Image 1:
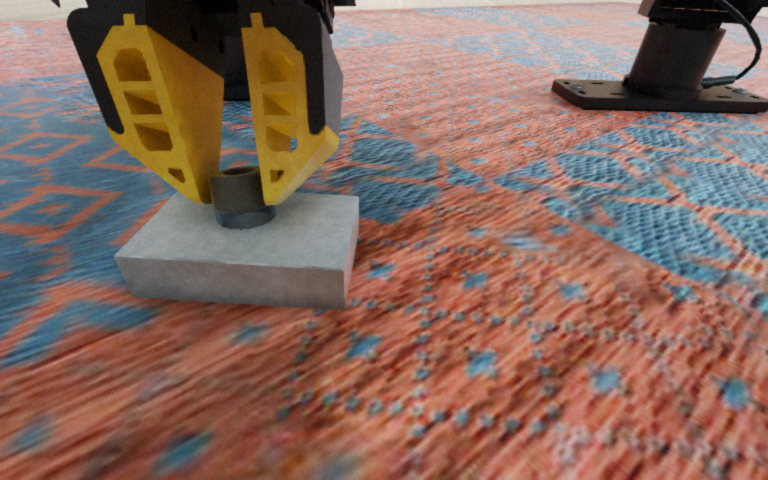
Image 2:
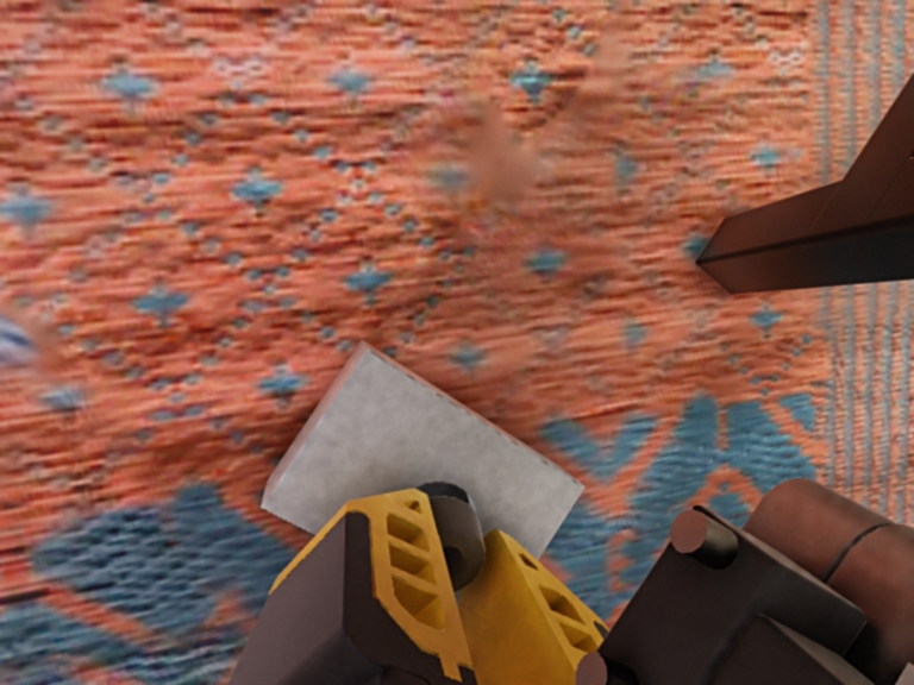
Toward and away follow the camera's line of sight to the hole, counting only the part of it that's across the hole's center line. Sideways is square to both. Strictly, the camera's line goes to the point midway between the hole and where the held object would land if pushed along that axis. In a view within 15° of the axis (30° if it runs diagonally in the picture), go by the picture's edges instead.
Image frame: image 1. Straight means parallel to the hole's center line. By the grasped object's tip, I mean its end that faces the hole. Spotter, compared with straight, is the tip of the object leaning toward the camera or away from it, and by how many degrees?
Toward the camera, 15.1°
